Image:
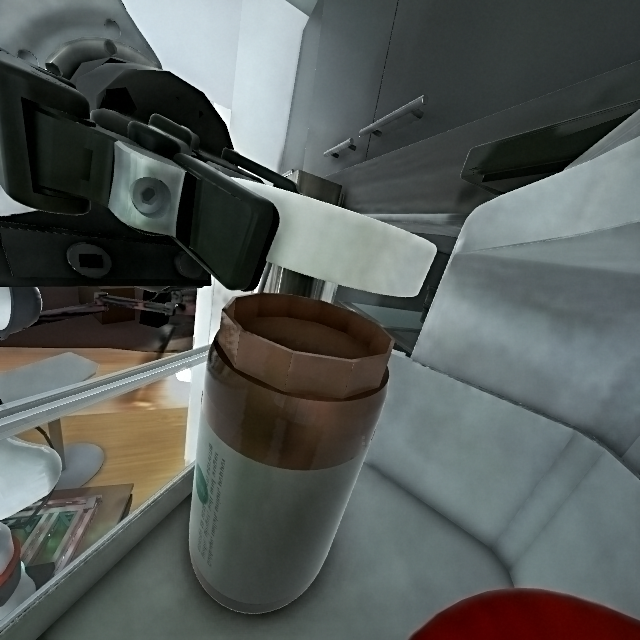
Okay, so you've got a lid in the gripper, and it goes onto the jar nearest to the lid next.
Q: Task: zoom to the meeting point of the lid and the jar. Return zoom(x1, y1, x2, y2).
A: zoom(110, 90, 460, 440)
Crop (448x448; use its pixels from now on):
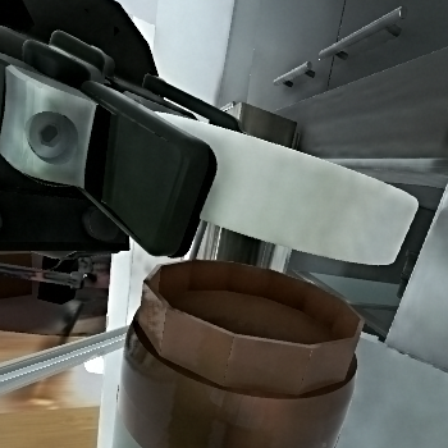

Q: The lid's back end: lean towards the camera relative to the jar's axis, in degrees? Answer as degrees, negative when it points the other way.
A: 3

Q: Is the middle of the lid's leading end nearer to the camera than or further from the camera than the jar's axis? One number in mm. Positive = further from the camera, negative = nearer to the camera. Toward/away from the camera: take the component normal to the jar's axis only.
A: 1.3

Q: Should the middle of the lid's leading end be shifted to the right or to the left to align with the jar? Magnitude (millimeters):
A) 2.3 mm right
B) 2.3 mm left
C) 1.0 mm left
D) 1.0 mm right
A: A

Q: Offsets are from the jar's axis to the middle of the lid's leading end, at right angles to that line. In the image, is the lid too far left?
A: Yes
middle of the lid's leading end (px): [268, 216]
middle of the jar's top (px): [259, 291]
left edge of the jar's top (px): [152, 266]
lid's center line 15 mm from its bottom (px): [284, 163]
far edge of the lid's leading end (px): [272, 206]
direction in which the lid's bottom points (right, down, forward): [-0.29, 0.89, 0.35]
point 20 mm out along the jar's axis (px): [274, 228]

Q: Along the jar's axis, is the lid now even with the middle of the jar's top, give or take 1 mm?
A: no
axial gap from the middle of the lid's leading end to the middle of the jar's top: 22.7 mm
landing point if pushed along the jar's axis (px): [252, 288]
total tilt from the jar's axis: 4 degrees
